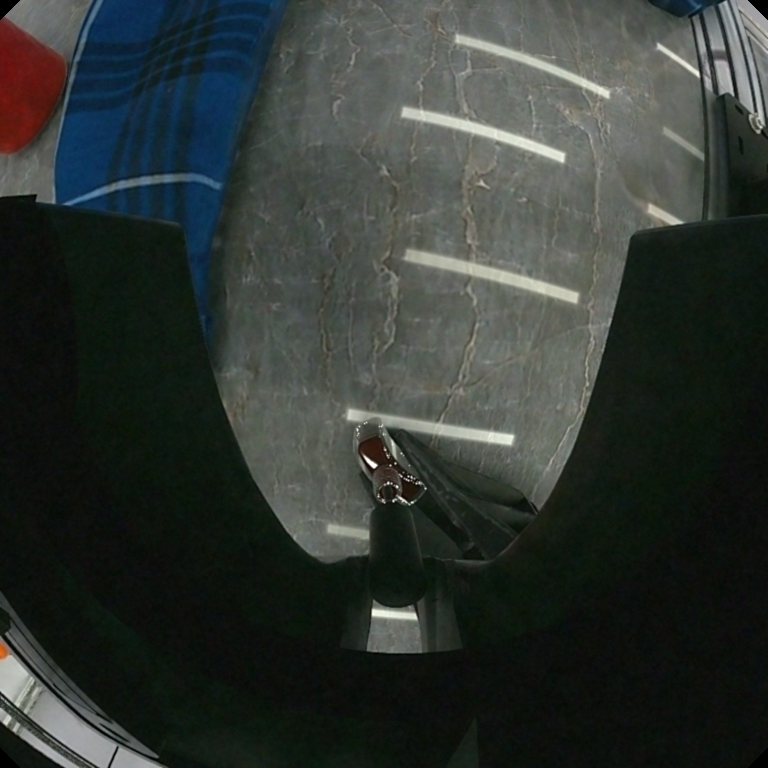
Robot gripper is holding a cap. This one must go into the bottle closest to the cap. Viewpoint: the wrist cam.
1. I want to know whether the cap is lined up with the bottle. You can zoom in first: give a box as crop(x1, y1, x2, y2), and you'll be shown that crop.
crop(330, 440, 430, 540)
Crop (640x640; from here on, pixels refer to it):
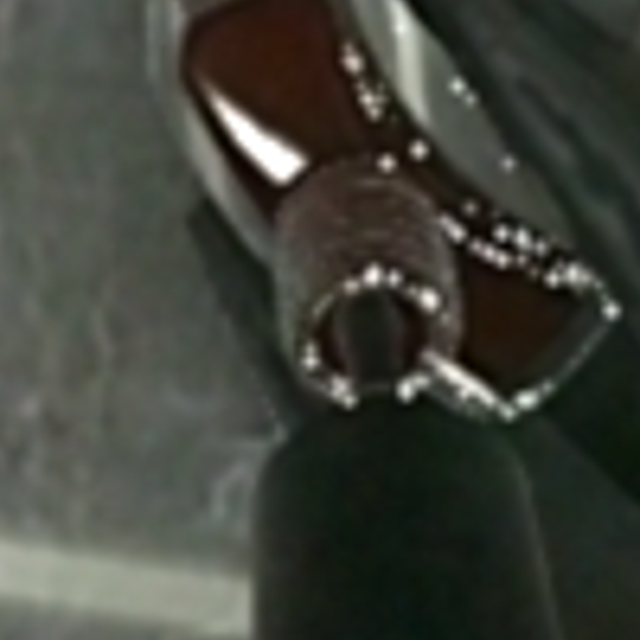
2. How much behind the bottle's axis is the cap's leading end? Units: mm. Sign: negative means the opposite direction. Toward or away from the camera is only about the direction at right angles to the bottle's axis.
-3.2
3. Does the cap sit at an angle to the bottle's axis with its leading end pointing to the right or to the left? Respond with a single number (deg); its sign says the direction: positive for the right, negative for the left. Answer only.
-1.5
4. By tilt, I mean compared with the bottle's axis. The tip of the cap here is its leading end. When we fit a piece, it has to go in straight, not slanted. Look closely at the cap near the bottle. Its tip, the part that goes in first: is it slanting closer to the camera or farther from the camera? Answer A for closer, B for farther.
B
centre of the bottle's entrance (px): (371, 337)
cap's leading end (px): (366, 310)
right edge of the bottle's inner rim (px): (428, 334)
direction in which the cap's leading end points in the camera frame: [-0.04, -0.18, 0.98]
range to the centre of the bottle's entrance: 15.3 cm
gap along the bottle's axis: 1.9 mm
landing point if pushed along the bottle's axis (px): (365, 295)
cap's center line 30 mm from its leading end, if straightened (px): (379, 599)
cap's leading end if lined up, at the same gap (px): (371, 352)
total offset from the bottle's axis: 3.2 mm
